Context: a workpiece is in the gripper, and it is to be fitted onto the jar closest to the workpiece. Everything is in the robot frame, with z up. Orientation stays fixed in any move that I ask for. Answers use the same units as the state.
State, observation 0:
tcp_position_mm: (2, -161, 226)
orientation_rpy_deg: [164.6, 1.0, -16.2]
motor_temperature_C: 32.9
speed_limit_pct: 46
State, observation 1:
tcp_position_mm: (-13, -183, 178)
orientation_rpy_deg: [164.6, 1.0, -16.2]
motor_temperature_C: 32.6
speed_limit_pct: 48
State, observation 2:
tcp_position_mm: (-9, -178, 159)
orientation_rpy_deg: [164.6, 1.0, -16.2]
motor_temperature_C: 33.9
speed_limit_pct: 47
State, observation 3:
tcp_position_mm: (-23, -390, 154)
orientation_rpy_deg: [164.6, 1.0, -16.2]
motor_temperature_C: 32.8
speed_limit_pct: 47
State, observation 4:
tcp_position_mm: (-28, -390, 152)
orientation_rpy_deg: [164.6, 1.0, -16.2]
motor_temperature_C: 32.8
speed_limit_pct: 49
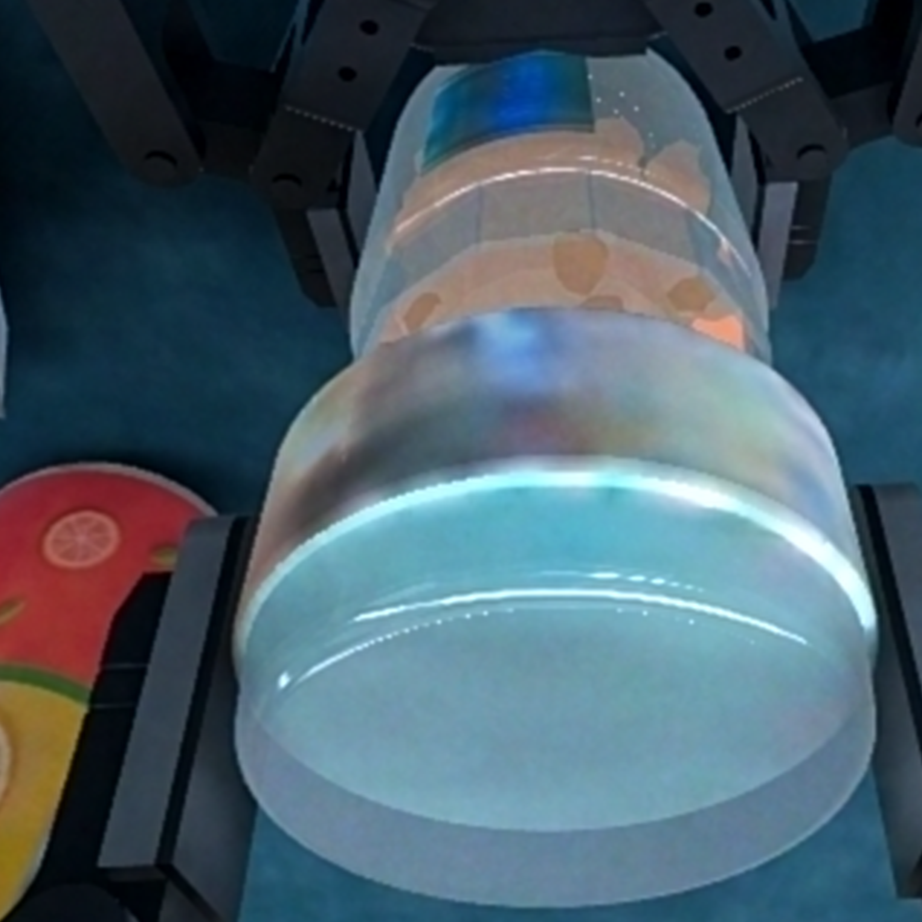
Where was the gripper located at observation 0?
(2, -161, 226)
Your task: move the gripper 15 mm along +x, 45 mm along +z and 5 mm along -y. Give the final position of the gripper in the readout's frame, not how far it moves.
(-13, -395, 197)
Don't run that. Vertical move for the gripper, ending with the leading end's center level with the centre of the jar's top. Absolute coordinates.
(-28, -390, 128)
